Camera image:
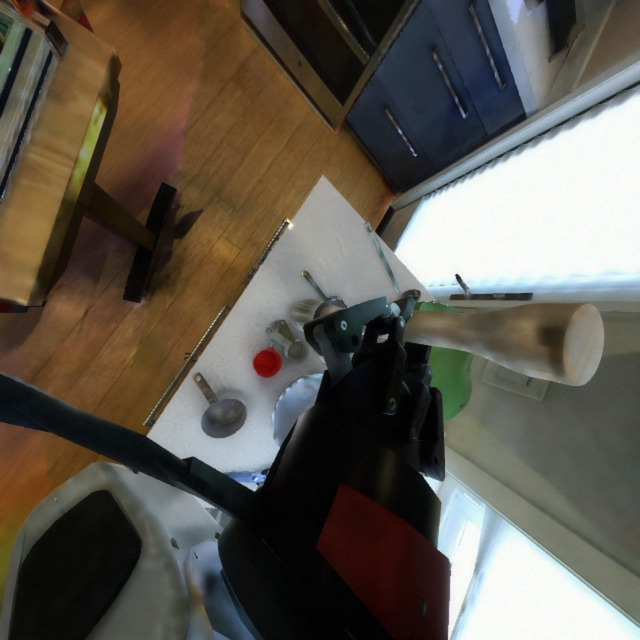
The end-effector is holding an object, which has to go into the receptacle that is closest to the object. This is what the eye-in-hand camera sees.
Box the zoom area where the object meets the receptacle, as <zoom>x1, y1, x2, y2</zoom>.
<zoom>260, 280, 360, 380</zoom>
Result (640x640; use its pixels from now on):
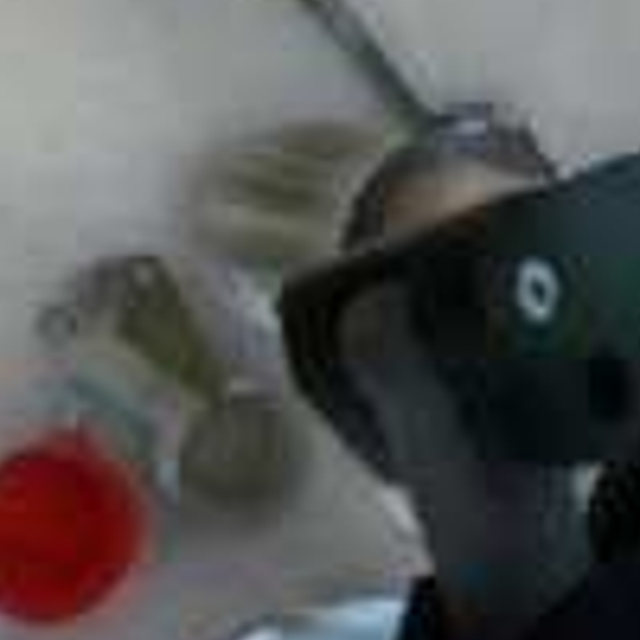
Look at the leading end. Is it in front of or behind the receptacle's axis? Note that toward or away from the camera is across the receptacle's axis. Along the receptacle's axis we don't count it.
In front
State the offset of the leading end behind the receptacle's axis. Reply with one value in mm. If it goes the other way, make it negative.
-8
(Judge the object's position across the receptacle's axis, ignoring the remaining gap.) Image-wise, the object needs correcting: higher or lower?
Lower
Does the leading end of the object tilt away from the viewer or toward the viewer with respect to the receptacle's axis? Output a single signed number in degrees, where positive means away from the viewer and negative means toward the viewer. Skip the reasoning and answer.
6
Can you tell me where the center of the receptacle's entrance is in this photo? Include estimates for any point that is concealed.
[466, 262]
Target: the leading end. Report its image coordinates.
[452, 235]
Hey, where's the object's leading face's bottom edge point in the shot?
[438, 308]
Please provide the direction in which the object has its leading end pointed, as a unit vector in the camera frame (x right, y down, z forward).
[-0.34, -0.06, 0.94]
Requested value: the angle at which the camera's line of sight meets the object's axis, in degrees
23 deg
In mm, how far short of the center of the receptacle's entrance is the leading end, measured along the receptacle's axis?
Hard to tell from this far: roughly 0 to 15 mm. A closer look would help.
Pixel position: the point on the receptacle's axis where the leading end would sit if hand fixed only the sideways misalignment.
[473, 263]
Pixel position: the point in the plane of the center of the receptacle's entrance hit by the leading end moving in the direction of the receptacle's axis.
[445, 234]
